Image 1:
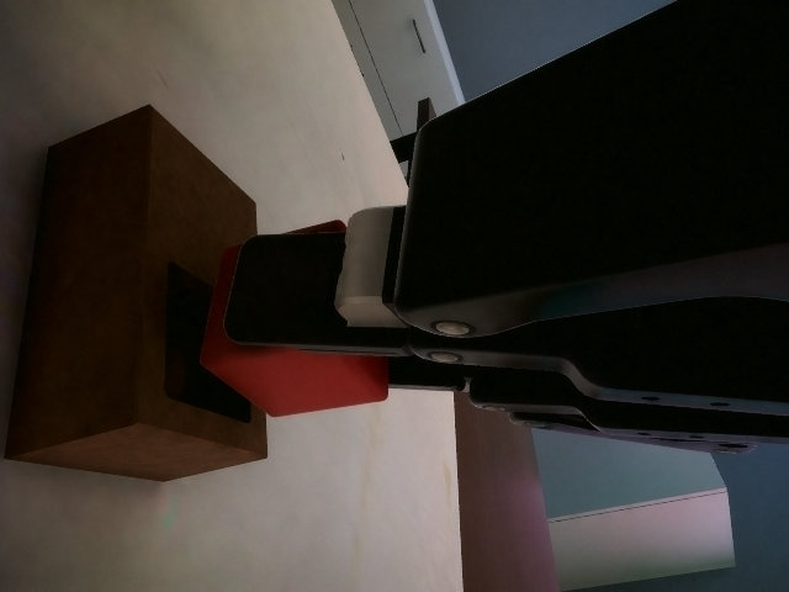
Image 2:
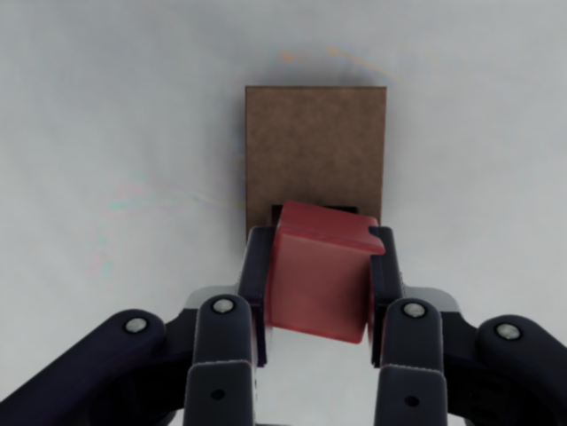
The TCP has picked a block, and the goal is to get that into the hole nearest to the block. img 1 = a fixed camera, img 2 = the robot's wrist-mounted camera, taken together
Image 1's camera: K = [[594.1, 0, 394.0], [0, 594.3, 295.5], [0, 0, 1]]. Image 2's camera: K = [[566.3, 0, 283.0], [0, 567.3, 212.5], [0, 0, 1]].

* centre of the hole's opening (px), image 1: [211, 345]
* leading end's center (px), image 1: [246, 335]
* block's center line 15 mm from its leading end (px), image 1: [306, 323]
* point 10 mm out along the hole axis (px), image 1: [250, 334]
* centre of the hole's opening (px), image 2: [311, 250]
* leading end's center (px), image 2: [321, 250]
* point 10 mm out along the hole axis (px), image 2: [311, 258]
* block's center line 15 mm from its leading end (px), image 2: [320, 268]
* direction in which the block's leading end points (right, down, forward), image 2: [0.07, -0.28, 0.96]
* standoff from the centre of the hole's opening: 6.9 mm
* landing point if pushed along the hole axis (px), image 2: [321, 245]
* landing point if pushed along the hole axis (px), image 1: [220, 342]

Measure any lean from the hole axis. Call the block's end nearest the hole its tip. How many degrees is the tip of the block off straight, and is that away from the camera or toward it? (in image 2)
4.8°, toward the camera

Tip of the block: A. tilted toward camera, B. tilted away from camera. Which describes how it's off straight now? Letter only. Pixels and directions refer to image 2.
A

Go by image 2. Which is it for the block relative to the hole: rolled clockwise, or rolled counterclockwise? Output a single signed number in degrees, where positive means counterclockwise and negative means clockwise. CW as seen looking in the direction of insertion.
-10.9

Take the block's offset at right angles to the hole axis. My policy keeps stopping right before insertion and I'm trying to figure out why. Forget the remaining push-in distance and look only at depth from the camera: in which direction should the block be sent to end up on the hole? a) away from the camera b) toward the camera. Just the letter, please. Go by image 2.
a

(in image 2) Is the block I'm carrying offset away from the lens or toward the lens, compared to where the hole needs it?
It's offset toward the lens.

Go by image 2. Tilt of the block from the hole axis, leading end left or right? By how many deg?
0.5° left

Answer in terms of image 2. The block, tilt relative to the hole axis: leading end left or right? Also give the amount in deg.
0.5° left
